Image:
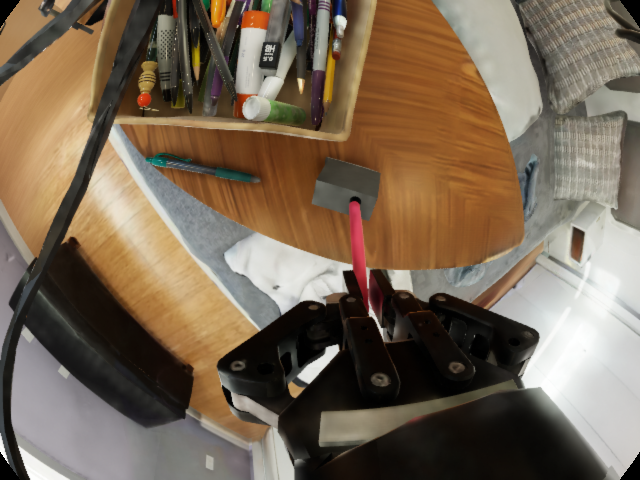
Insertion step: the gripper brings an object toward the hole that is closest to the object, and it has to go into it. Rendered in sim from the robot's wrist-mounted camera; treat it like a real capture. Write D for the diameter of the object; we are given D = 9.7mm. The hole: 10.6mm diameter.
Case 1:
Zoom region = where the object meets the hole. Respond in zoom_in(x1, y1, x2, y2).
zoom_in(300, 150, 400, 250)
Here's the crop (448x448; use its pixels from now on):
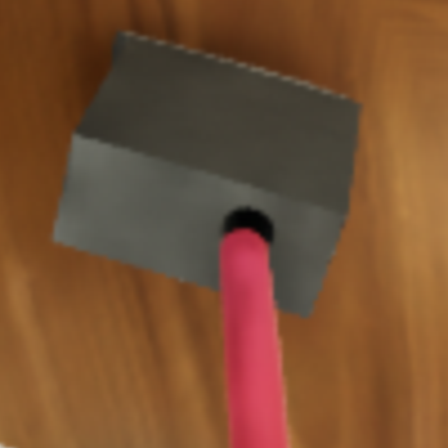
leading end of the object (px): (242, 240)
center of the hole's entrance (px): (247, 230)
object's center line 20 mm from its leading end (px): (249, 318)
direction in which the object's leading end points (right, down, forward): [0.03, -0.78, 0.63]
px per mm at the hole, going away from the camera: 4.3
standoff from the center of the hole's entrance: 9.1 mm
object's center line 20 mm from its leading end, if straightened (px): (226, 299)
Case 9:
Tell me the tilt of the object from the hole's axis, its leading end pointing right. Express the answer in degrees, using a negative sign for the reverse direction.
-13.9
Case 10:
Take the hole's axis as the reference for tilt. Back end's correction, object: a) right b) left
b
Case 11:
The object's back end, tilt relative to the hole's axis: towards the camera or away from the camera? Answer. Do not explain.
away
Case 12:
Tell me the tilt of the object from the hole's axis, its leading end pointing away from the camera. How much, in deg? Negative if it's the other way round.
-9.8
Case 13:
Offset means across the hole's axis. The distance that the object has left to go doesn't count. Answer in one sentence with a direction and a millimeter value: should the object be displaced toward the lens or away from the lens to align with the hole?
It should be displaced 3.1 mm away from the lens.
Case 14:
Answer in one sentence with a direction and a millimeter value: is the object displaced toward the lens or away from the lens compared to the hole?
It is displaced 3.1 mm toward the lens.
